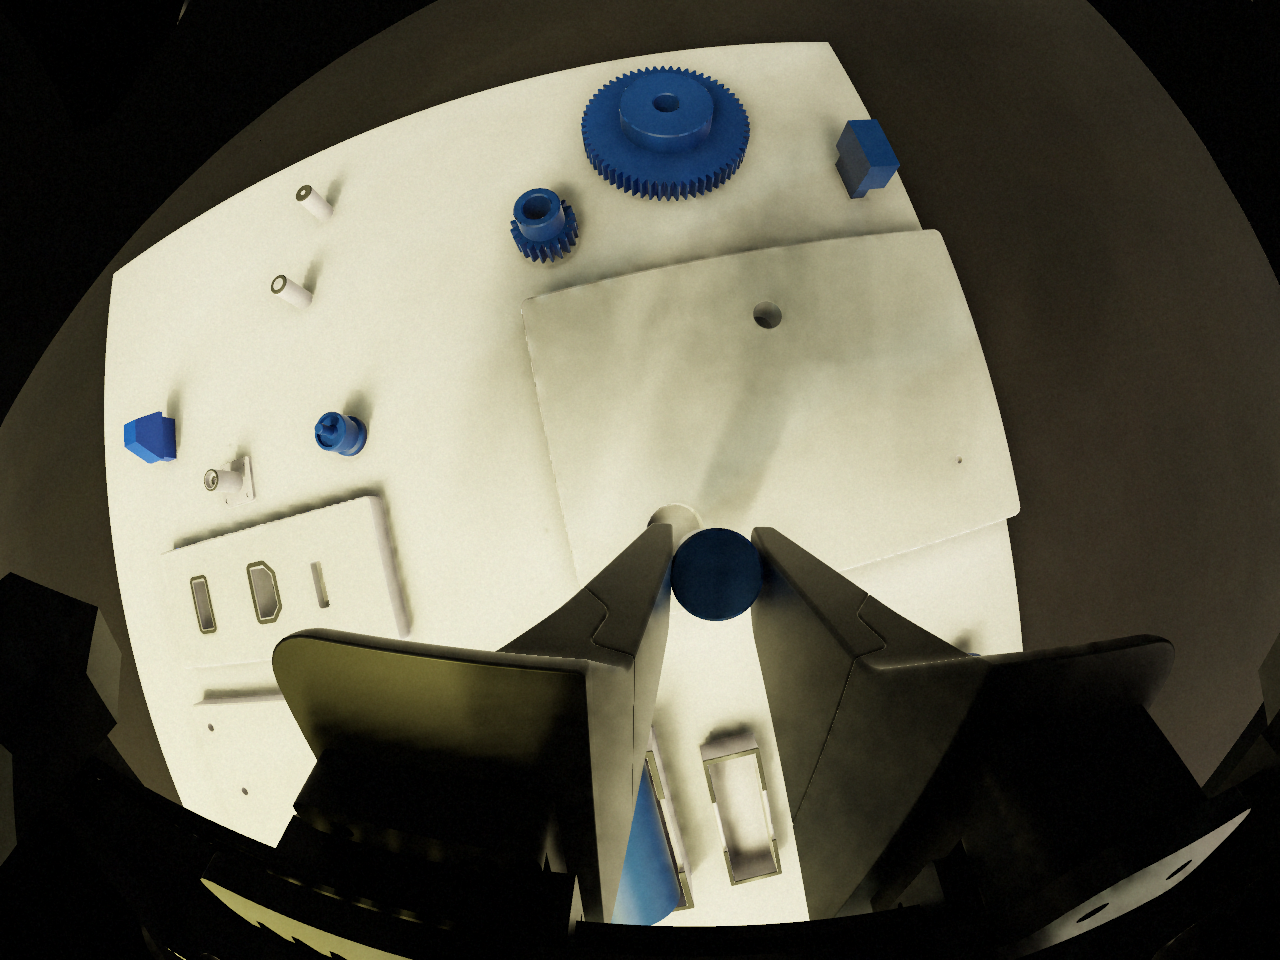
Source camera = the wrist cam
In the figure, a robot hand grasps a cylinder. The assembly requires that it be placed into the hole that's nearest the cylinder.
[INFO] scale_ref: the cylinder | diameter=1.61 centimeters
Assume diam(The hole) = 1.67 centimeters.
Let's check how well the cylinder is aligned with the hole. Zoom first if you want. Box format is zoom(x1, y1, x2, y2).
zoom(600, 460, 770, 630)
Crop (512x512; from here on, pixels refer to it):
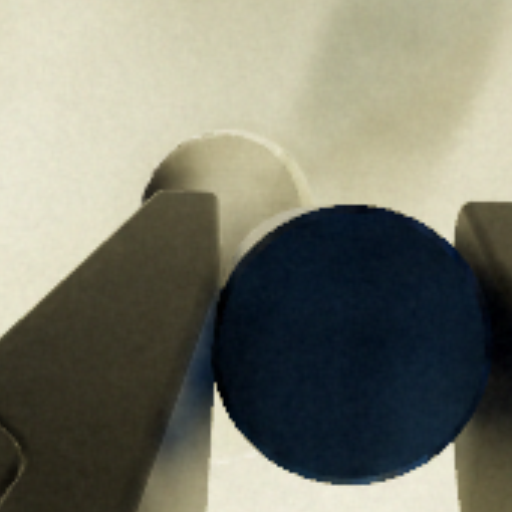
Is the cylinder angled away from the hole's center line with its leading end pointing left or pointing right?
Right
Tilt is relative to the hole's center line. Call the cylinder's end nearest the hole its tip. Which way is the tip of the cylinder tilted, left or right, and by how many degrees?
Right, 3 degrees
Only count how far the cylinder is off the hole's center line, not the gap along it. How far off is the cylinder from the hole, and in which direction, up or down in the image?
6 mm down
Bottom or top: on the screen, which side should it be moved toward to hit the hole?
top
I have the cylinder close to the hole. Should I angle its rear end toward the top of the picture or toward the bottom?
Bottom
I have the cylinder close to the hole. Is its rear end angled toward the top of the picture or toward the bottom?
Top
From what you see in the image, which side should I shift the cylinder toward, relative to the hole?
The left
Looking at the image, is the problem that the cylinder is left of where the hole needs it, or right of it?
It's right of it.
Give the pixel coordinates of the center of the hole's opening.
[226, 218]
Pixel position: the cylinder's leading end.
[315, 299]
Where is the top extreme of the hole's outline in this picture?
[226, 130]
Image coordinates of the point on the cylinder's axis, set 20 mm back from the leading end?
[326, 314]
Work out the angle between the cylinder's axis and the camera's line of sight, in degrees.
4
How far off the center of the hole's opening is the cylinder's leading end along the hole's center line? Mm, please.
Unclear when looking along the axis: about 13 to 30 mm. A side view would settle it.
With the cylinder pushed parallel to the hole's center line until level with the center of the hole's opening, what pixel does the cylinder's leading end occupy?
[296, 282]
